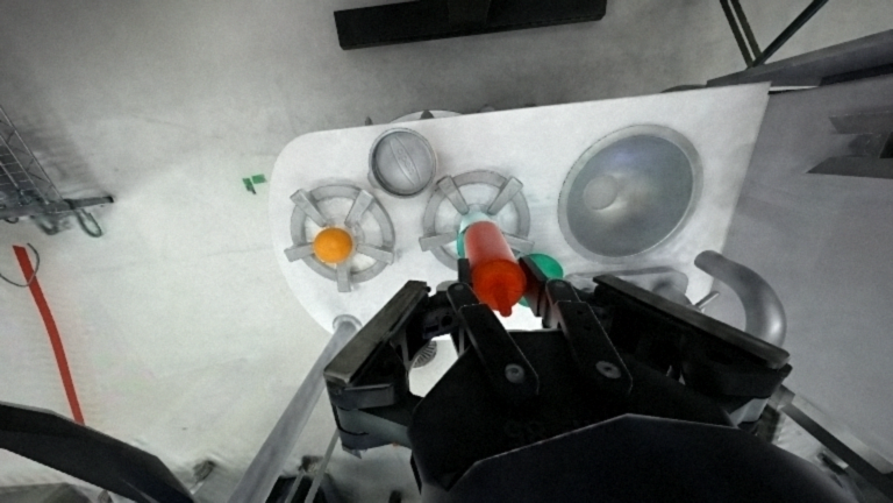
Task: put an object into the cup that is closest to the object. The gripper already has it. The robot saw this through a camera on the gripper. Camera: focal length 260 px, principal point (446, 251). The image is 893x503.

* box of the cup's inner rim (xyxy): [457, 222, 505, 267]
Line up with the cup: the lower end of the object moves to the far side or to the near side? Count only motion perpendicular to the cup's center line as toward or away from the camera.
far side
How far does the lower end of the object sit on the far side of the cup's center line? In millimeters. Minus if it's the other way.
-11.8
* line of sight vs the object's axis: 20 degrees
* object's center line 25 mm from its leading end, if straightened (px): (485, 248)
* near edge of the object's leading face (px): (477, 221)
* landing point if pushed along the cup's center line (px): (481, 233)
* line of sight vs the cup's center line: 21 degrees
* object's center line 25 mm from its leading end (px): (485, 249)
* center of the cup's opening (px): (481, 245)
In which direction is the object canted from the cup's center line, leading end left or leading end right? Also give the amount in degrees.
0 degrees
